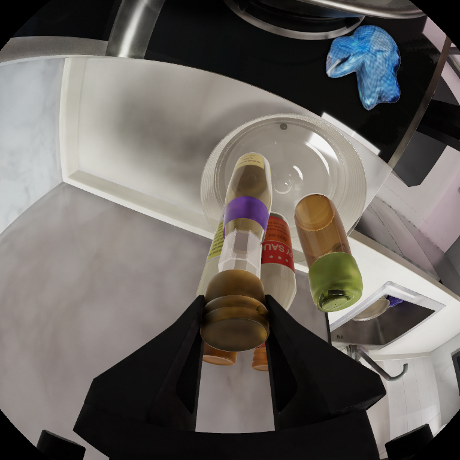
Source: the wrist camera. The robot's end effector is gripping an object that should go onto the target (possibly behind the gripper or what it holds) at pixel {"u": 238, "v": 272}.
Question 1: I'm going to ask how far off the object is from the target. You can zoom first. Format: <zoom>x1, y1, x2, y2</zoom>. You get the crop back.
<zoom>160, 240, 300, 380</zoom>
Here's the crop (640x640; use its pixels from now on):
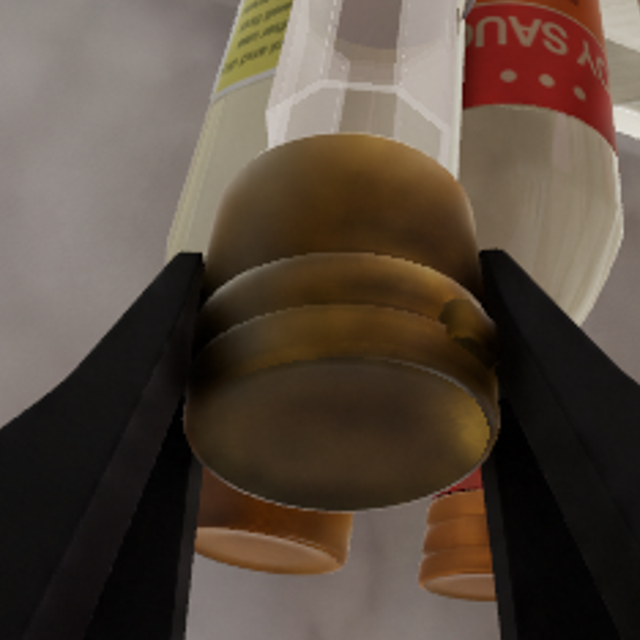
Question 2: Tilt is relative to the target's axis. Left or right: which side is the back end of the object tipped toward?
Right
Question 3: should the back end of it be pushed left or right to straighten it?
left
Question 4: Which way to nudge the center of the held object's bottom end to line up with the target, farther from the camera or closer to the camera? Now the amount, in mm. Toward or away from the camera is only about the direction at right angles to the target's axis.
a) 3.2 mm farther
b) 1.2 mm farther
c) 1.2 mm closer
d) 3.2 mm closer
a
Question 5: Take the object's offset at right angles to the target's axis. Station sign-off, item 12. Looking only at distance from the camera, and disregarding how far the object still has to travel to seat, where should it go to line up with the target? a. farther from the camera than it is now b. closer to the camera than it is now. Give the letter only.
a
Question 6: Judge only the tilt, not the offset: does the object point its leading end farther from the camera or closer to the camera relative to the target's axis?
farther
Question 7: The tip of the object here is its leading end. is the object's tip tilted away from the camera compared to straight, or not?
yes
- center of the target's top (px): (357, 146)
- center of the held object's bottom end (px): (343, 230)
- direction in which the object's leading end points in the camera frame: [0.02, -0.46, 0.89]
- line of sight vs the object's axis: 44 degrees
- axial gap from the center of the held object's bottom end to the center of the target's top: 17.3 mm
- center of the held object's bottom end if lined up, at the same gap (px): (342, 244)
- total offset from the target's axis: 3.2 mm
